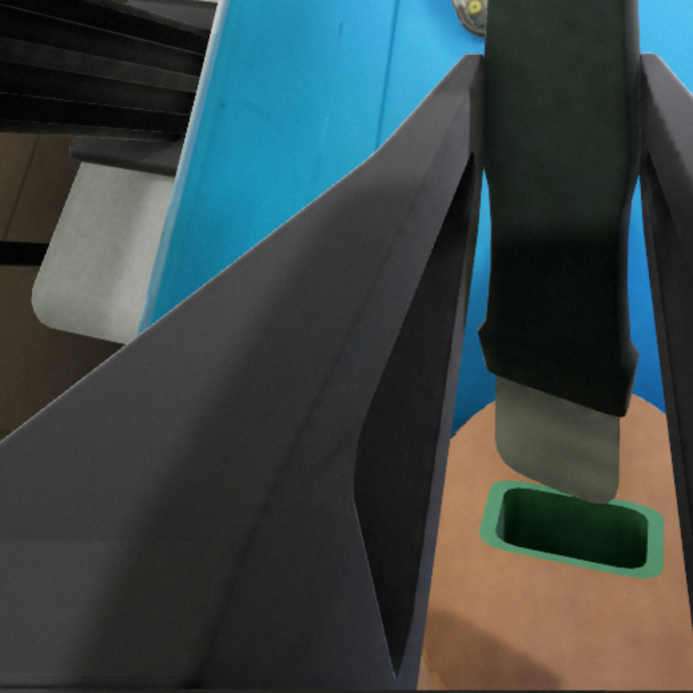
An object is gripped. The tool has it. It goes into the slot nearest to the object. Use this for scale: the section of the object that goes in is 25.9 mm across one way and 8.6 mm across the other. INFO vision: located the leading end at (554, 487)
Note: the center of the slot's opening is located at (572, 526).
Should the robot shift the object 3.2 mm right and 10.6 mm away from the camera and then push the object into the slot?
Not yet. Swing the object's tail end 8.3 degrees toward the camera, pivoting on its leading end. Turn it 13.0 degrees counterclockwise, as seen from its tail end. Then make that move, and slide it straight in.

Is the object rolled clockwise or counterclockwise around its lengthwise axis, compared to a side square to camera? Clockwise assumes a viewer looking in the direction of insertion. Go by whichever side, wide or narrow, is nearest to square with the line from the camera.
Clockwise

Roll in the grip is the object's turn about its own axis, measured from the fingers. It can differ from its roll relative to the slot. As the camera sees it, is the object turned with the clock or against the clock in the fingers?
with
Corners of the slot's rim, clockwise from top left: (506, 484), (648, 511), (646, 573), (492, 541)
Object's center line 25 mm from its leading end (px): (557, 330)
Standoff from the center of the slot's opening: 21.3 mm
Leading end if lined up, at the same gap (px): (573, 422)
